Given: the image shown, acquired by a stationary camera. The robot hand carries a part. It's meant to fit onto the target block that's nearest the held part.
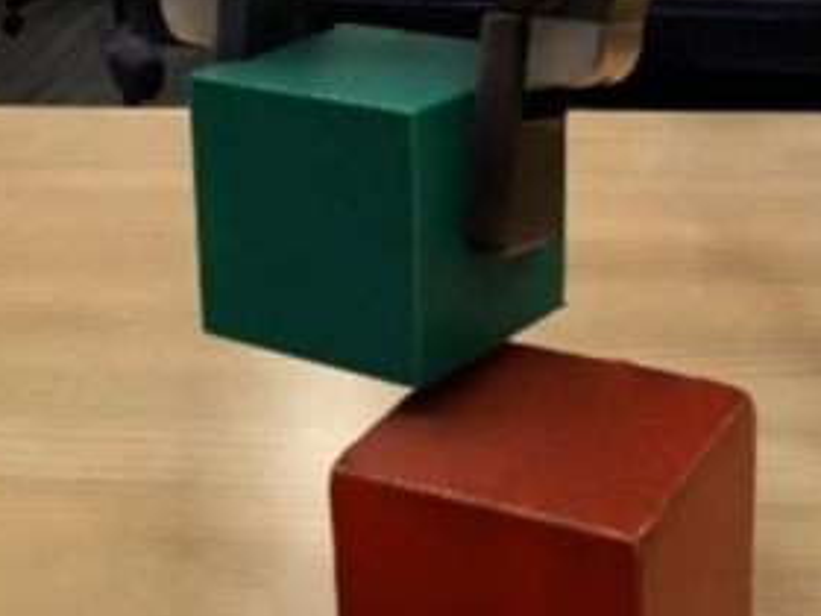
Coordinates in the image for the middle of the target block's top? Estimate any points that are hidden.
(548, 423)
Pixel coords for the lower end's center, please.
(387, 320)
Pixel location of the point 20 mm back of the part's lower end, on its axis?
(386, 208)
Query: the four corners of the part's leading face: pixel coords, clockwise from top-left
(197, 335), (359, 258), (570, 306), (421, 395)
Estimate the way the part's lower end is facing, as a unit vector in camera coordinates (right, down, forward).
[0.01, 0.95, 0.31]
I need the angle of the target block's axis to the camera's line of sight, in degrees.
61.7
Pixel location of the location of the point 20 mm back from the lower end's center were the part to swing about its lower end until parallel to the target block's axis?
(382, 211)
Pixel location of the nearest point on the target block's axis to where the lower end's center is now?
(548, 405)
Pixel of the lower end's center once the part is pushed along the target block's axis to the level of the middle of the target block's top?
(388, 337)
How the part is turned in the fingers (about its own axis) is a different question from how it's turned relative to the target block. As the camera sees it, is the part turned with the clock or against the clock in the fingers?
with
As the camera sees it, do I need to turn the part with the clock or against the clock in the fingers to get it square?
against
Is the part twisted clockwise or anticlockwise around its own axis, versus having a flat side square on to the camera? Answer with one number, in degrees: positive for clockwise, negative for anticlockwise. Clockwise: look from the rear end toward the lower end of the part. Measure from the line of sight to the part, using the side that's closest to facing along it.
35.5
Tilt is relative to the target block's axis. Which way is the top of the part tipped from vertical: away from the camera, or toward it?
away
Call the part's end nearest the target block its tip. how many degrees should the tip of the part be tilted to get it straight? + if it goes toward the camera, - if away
-3.7°
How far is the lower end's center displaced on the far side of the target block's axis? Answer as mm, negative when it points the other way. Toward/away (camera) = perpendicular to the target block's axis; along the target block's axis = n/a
32.5
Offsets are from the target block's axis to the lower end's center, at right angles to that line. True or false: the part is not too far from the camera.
False
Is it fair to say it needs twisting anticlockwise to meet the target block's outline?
Yes
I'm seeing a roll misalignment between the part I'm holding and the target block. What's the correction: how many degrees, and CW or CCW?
6.0° CCW
